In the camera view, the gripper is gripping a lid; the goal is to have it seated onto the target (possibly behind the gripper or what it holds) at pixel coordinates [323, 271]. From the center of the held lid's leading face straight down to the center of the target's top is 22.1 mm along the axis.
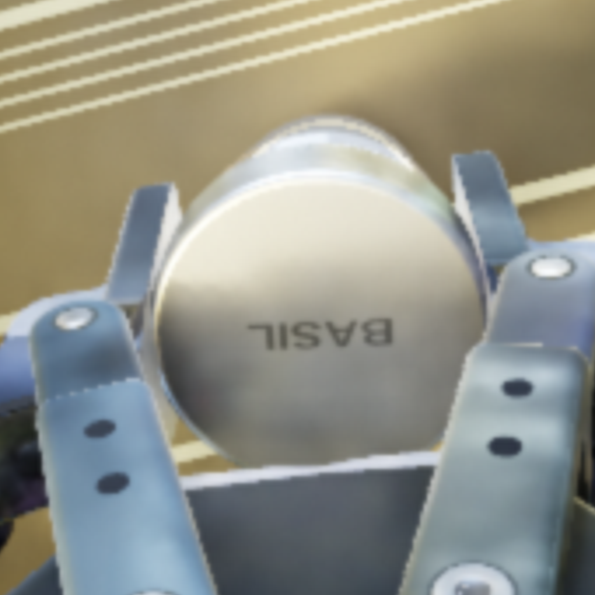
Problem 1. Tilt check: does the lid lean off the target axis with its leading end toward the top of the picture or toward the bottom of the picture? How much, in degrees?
Up, 12°
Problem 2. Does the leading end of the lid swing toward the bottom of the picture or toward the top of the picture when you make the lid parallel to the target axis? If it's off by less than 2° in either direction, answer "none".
Down
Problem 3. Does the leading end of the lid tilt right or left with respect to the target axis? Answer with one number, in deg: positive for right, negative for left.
0
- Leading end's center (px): (321, 297)
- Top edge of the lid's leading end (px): (321, 141)
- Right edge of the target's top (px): (459, 271)
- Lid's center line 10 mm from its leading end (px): (320, 326)
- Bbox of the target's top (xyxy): [190, 137, 456, 399]
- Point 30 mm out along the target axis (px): (319, 308)
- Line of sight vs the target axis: 9°
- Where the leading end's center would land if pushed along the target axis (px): (323, 271)
